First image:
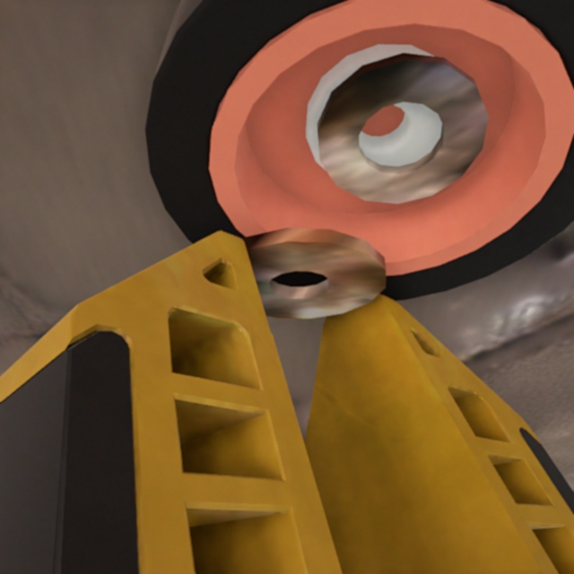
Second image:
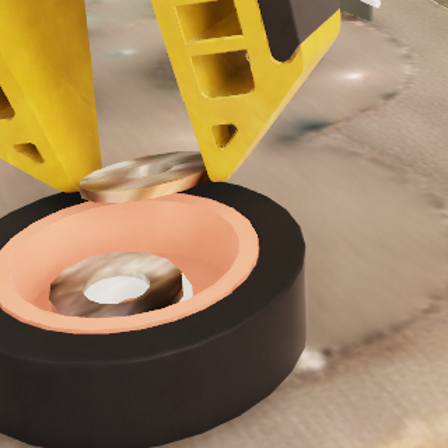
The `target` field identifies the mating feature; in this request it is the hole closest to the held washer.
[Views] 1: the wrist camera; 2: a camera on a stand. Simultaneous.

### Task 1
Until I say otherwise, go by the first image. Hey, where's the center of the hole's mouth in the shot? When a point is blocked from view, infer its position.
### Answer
[384, 168]

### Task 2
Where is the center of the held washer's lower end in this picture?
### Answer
[299, 273]

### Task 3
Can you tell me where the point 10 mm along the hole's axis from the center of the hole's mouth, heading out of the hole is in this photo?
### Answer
[393, 213]

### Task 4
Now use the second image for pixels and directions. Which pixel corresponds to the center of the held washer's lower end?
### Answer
[150, 181]

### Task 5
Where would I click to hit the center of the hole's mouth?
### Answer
[125, 253]

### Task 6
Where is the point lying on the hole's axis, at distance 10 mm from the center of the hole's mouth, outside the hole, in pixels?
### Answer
[120, 209]

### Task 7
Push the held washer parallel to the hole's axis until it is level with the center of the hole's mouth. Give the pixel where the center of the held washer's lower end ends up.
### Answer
[152, 198]

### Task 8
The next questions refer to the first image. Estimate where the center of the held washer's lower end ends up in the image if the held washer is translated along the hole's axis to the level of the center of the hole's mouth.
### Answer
[299, 256]

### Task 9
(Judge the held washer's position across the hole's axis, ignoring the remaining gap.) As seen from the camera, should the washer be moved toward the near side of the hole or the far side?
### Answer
near

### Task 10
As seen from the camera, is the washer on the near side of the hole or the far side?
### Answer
far

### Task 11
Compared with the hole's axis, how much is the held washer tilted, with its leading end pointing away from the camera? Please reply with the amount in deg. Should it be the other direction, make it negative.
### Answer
-14

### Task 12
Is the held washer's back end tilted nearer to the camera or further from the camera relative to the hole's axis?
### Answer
Further

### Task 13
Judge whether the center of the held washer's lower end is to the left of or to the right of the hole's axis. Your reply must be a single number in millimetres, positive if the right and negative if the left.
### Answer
-15

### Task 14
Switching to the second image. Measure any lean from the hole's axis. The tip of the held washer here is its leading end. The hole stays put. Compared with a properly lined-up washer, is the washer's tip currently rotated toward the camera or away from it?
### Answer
The tip is rotated 13° toward the camera.

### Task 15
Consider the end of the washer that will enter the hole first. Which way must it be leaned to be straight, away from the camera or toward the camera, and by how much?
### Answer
Away from the camera, 13°
